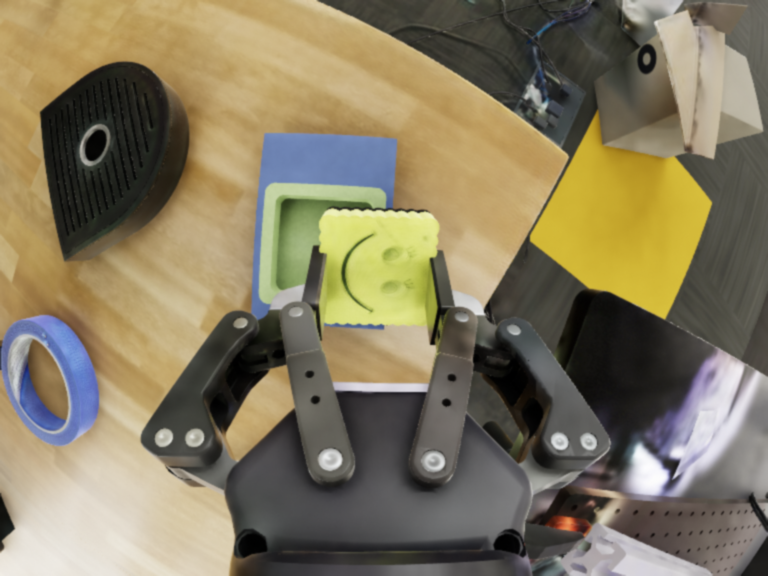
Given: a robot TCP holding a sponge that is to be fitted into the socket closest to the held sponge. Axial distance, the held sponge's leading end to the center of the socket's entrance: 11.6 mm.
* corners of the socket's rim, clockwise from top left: (276, 194), (373, 199), (367, 298), (270, 292)

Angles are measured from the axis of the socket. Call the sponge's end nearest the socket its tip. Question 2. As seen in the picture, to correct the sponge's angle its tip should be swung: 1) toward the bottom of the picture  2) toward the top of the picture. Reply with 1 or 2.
1

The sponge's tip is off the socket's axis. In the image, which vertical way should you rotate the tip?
Down
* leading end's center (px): (376, 258)
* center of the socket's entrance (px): (320, 245)
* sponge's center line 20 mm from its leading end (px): (377, 272)

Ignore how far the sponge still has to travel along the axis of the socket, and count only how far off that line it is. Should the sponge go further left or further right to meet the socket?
left

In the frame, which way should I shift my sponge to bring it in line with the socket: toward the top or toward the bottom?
top

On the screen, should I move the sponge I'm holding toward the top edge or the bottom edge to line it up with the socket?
top
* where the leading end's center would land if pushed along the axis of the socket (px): (376, 258)

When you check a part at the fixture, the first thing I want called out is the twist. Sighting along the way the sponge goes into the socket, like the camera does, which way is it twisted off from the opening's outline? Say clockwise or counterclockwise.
counterclockwise

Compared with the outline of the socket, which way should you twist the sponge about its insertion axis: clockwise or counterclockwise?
Twist it clockwise.
